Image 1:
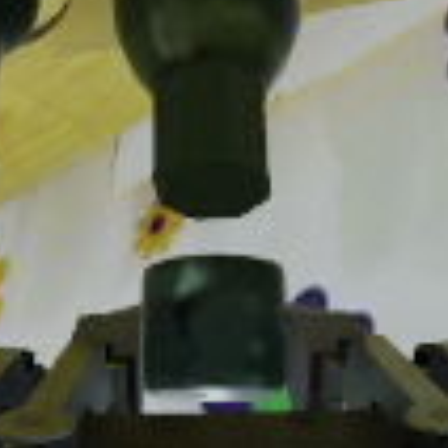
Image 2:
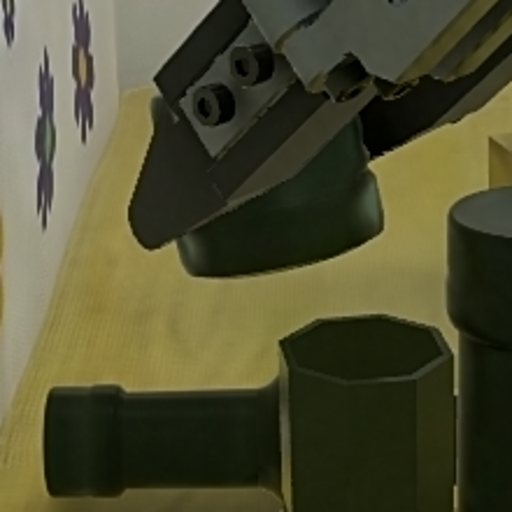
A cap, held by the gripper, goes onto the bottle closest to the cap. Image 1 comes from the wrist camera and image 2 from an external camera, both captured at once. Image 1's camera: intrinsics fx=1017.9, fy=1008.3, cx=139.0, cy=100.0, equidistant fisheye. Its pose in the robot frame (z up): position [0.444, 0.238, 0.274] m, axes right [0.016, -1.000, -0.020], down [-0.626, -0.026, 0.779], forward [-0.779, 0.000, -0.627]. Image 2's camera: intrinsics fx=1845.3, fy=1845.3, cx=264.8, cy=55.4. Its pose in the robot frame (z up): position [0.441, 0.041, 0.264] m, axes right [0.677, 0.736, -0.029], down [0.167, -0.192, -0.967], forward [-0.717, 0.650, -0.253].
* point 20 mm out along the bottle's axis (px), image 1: (215, 270)
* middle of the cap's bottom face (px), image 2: (286, 255)
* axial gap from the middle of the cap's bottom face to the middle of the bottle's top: 10.8 mm
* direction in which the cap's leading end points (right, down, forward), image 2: [0.22, 0.97, 0.06]
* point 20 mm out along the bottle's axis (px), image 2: (362, 220)
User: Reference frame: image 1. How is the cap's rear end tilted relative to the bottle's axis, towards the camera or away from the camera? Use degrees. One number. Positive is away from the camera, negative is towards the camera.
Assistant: 15
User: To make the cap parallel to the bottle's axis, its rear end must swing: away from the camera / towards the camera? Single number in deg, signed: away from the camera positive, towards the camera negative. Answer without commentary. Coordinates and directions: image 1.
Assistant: -15
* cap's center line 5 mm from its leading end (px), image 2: (279, 223)
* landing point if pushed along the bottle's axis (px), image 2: (288, 321)
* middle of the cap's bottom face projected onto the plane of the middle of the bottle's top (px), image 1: (212, 226)
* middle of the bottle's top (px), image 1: (213, 189)
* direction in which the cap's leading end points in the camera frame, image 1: [0.01, -0.92, 0.40]
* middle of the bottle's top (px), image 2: (364, 347)
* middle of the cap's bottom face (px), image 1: (213, 267)
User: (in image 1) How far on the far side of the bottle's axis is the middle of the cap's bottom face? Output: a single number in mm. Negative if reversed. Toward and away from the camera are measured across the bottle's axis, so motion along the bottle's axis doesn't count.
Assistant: 15.4
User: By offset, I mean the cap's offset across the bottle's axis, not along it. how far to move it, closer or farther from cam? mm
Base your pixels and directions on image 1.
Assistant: closer, 15.4 mm
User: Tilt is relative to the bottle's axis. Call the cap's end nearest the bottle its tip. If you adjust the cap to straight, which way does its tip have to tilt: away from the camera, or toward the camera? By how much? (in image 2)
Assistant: Away from the camera, 11 degrees
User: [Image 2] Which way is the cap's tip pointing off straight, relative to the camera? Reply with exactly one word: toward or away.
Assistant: toward
